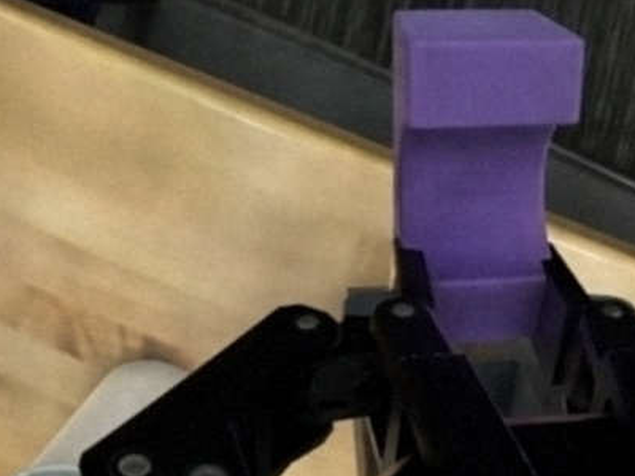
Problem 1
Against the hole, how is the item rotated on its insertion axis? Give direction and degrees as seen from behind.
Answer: Clockwise 2.0°
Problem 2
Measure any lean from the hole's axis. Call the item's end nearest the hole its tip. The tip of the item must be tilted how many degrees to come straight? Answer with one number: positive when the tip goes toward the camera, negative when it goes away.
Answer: +9.7°
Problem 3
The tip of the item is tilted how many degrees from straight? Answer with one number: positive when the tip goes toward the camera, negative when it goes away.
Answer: -9.7°
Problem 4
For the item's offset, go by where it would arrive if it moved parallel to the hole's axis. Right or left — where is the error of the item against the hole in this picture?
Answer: Left
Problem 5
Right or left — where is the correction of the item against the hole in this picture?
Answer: Right
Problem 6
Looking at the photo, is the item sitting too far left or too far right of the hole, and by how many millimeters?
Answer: Too far left, 3.0 mm
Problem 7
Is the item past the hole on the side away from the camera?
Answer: Yes
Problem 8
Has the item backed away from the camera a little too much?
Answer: Yes
